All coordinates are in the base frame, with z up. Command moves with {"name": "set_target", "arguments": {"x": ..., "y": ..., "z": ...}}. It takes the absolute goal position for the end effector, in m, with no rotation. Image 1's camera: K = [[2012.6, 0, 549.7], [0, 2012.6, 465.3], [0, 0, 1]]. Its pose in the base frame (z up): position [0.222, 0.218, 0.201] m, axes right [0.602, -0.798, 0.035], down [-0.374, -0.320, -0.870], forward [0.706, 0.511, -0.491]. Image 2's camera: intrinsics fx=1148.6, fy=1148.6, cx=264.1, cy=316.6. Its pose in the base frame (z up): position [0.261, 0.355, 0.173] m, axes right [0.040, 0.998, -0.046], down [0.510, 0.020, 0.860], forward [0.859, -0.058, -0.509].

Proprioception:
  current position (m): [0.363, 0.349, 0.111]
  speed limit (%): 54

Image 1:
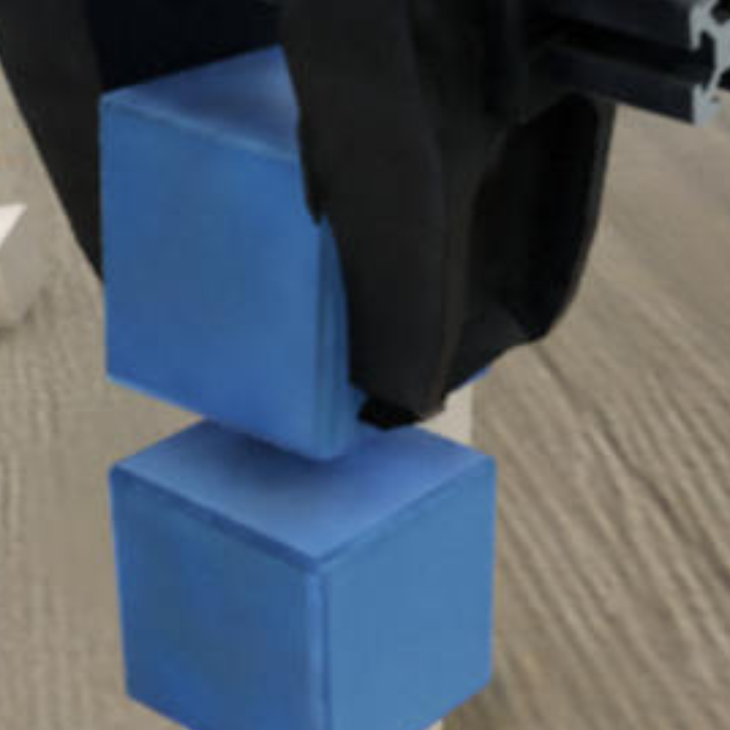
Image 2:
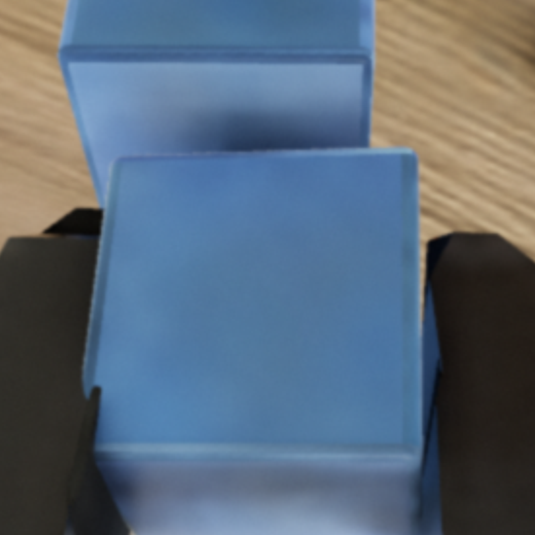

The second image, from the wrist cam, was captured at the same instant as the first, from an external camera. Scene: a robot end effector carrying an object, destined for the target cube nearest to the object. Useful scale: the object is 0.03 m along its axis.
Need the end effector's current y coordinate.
0.349 m
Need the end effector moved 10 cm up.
{"name": "set_target", "arguments": {"x": 0.363, "y": 0.349, "z": 0.211}}
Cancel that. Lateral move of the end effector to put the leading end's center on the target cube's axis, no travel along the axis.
{"name": "set_target", "arguments": {"x": 0.357, "y": 0.344, "z": 0.111}}
